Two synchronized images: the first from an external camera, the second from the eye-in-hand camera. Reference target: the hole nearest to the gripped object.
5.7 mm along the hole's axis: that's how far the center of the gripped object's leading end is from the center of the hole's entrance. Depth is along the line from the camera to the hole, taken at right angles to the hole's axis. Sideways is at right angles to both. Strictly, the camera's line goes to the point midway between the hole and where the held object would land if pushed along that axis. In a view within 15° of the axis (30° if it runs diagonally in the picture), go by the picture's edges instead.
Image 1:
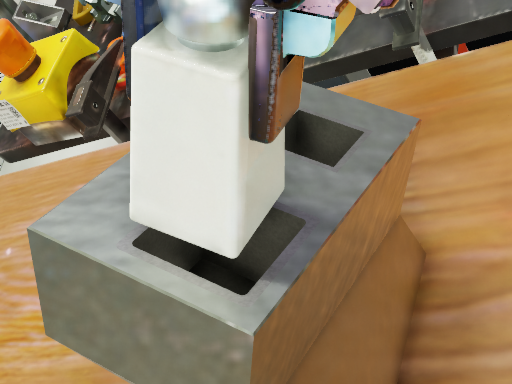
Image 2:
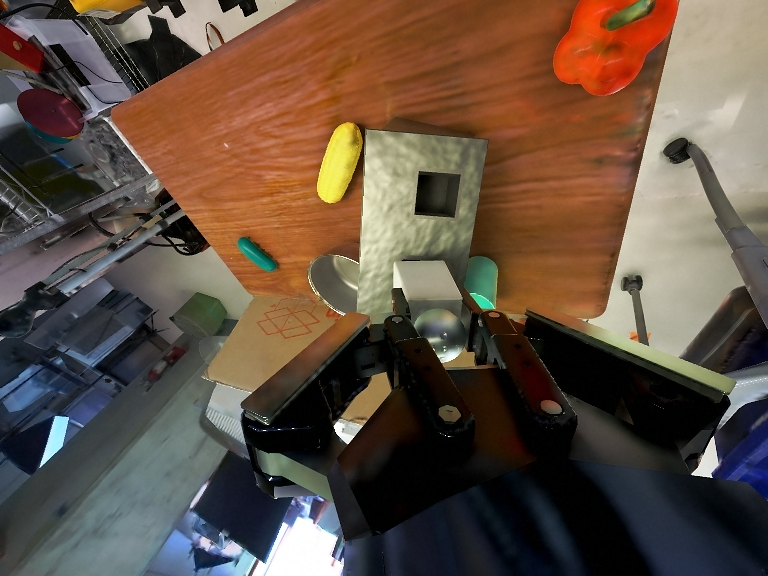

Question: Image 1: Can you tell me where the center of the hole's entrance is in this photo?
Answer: [221, 232]

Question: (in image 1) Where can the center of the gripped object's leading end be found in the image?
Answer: [209, 203]

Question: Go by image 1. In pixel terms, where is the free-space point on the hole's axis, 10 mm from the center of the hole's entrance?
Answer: [222, 205]

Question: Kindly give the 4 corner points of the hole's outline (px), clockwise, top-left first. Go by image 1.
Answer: [129, 244], [202, 179], [308, 221], [244, 297]

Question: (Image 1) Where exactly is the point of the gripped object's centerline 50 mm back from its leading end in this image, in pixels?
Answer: [210, 57]

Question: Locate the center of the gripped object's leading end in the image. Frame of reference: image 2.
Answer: [418, 284]

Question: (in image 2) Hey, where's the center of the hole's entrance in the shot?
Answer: [425, 287]

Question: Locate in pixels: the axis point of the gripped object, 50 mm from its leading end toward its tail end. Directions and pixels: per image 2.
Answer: [431, 318]

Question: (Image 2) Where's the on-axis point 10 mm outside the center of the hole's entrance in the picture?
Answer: [427, 291]

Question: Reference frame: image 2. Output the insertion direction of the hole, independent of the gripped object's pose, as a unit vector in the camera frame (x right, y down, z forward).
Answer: [-0.02, -0.31, 0.95]

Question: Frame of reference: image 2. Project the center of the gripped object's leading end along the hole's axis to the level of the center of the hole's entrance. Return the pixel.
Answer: [417, 281]

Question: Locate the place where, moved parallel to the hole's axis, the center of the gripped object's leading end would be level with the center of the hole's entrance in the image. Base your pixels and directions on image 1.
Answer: [209, 218]

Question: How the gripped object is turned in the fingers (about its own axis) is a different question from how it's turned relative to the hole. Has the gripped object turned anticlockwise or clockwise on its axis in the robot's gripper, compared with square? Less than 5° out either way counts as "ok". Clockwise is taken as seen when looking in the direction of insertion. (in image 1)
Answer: ok

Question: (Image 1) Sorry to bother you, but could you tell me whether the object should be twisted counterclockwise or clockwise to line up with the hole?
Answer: Clockwise

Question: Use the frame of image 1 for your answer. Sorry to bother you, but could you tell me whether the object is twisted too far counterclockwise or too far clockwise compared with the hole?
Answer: Counterclockwise

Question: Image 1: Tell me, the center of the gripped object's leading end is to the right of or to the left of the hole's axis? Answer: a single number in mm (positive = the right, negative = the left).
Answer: -3.9

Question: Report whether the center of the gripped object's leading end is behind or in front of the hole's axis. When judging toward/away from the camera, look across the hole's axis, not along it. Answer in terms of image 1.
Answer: behind

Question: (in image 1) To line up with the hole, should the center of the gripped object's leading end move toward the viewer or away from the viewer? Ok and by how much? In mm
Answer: toward, 6.3 mm

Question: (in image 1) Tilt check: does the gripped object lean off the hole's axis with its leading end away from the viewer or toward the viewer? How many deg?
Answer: away, 4.5°

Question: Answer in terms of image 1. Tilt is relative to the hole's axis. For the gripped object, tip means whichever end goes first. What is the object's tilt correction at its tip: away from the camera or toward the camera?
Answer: The tip needs 4.5° toward the camera.
